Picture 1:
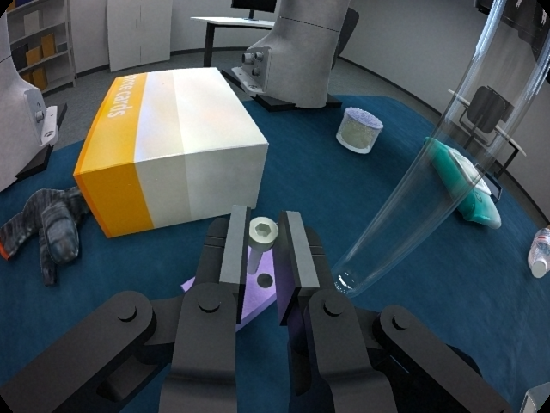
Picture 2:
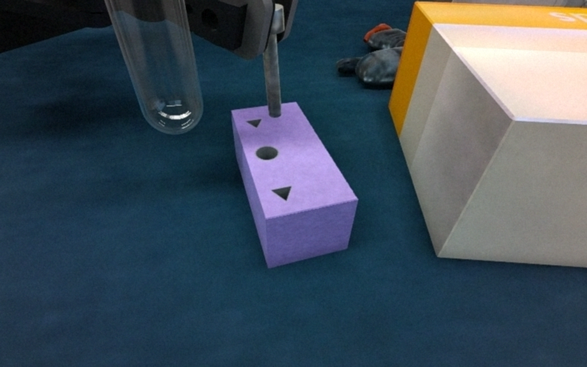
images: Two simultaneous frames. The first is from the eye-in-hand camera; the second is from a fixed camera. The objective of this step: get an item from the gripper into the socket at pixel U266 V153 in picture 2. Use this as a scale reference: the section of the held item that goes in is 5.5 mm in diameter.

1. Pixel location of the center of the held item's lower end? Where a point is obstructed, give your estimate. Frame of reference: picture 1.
(251, 270)
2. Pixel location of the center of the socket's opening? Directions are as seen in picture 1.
(265, 280)
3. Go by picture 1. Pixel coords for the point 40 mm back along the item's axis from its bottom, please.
(262, 231)
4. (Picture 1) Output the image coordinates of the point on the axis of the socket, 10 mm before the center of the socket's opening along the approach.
(267, 273)
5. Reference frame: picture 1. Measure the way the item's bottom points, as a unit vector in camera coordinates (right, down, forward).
[-0.19, 0.60, 0.78]
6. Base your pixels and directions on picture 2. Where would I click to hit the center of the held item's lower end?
(275, 115)
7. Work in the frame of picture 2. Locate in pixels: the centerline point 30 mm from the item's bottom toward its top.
(269, 42)
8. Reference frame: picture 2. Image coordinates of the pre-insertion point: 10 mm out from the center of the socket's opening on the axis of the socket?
(266, 133)
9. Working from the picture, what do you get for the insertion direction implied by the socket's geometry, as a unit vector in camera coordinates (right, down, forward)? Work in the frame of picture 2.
[-0.02, 0.74, 0.68]
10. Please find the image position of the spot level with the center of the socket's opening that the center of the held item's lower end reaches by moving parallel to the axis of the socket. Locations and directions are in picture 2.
(275, 141)
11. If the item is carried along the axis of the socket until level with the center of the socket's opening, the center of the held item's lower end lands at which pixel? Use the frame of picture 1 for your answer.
(249, 280)
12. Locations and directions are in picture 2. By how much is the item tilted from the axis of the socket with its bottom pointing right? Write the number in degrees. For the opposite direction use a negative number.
3.3
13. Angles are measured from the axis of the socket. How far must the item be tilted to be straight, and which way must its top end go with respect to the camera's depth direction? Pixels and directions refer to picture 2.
2.1 degrees, top end toward the camera
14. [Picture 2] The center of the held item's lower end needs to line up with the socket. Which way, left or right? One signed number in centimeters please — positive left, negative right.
0.41
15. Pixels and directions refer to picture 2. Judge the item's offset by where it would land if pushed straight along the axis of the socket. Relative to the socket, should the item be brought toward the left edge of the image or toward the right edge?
It should be brought toward the left edge.
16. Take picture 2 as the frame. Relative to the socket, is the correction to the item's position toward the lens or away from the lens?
Toward the lens
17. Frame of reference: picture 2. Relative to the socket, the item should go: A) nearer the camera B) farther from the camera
A
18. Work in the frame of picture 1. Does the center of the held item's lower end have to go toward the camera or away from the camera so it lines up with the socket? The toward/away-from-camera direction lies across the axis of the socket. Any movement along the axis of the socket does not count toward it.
away
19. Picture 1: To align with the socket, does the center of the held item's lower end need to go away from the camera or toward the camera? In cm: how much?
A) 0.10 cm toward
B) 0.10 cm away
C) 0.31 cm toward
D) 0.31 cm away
D
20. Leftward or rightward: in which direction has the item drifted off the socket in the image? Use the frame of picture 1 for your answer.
Leftward
